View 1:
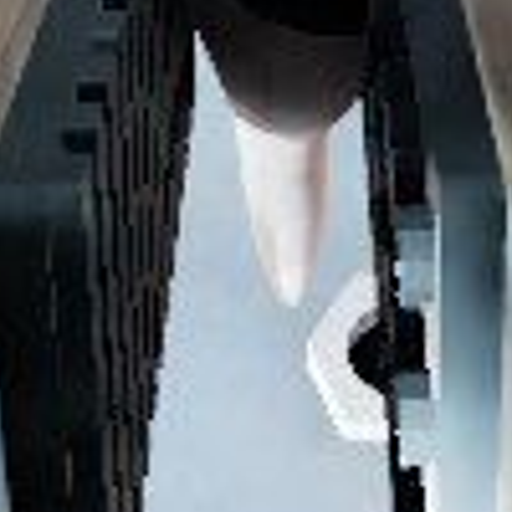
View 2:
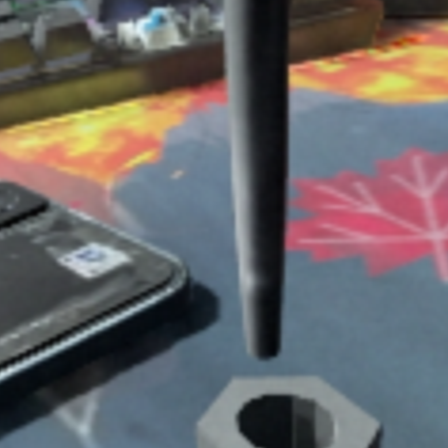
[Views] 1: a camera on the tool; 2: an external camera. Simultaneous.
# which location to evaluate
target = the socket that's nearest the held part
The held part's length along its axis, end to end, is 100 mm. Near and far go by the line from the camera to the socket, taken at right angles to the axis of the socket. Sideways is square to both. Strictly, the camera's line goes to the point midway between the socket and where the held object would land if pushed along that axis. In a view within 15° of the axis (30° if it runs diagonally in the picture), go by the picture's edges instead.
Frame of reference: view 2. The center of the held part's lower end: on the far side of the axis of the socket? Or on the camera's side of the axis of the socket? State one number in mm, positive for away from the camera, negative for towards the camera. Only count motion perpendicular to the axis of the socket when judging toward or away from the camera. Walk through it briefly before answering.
Lower end at (262, 349), socket at (285, 423)
Gap along the axis ≈ 0.5 mm
Pushed straight in, it lands at (263, 353)
Its miss has a component of 68.6 px away from the camera
Scale that way ≈ 5.99 px/mm
Offset = 68.6 / 5.99 = 11.5 mm
So: 11.5

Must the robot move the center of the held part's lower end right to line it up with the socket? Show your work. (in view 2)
Lower end at (262, 349), socket at (285, 423)
Gap along the axis ≈ 0.5 mm
Pushed straight in, it lands at (263, 353)
Its miss has a component of 21.7 px left
Scale that way ≈ 10.3 px/mm
Offset = 21.7 / 10.3 = 2.1 mm
So: Yes

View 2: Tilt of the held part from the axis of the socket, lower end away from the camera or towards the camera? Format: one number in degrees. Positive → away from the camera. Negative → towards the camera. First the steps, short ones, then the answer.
If it were straight, the held part would be seen about 54° from end-on
It's seen about 53° from end-on
Its top leans 54 - 53 = 1° towards the camera, so its lower end points away from the camera
So: 1
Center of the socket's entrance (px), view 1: (394, 348)
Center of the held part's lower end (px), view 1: (292, 287)
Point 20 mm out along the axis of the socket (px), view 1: (403, 319)
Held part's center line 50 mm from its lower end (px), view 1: (285, 180)
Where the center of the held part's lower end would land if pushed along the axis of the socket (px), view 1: (292, 288)

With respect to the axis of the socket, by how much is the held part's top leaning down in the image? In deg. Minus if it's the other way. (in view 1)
0
